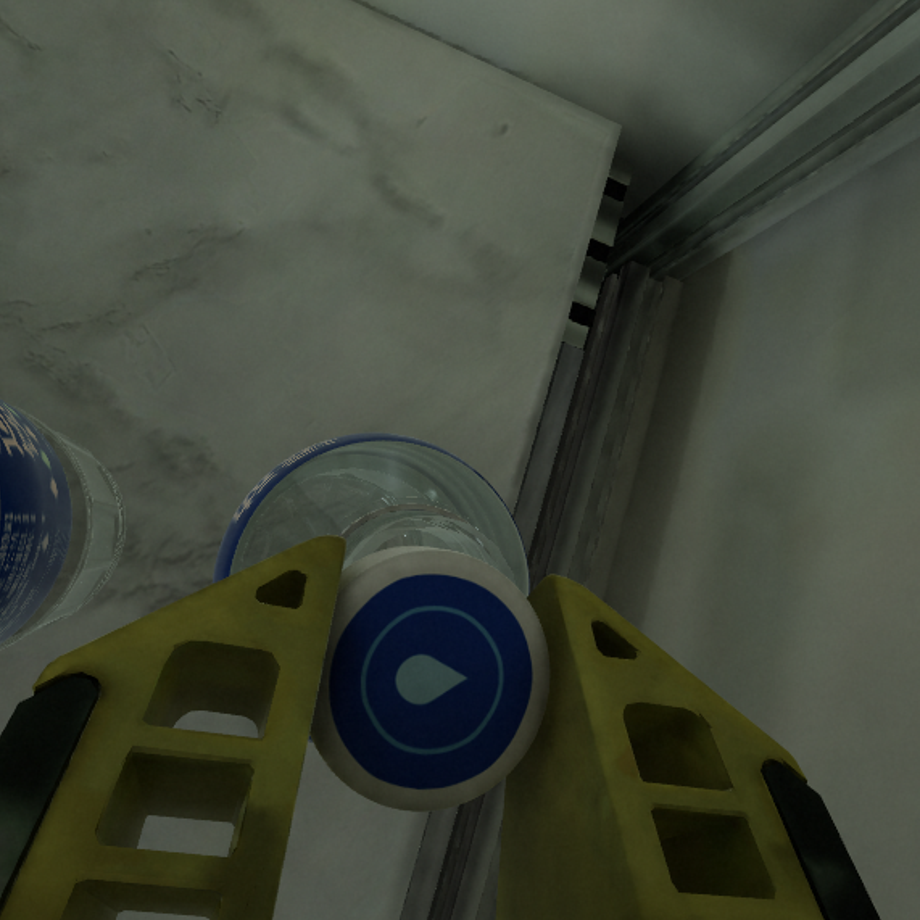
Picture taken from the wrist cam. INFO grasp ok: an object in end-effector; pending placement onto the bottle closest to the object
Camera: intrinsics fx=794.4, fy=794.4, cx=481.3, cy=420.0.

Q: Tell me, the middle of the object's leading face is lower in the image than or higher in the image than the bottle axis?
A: lower
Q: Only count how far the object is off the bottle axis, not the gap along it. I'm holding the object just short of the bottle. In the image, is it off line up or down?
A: down
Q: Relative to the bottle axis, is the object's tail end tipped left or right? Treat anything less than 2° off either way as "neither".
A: neither
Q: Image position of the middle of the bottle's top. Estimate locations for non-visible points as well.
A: [431, 609]
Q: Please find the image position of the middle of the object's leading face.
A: [410, 660]
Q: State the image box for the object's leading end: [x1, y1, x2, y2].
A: [294, 546, 518, 779]
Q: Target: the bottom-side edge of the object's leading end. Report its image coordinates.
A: [409, 780]
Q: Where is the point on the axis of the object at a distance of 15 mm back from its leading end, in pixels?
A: [433, 678]
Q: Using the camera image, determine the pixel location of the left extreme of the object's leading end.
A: [294, 665]
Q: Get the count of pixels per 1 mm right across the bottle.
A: 7.0
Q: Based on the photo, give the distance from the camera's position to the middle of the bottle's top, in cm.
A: 11.5 cm
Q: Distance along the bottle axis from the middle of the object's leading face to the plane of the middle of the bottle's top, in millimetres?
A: Can't tell exactly from nearly end-on: roughly 0 to 4 mm. A side view would settle it.
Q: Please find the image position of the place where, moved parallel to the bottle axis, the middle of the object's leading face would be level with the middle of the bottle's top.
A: [408, 658]
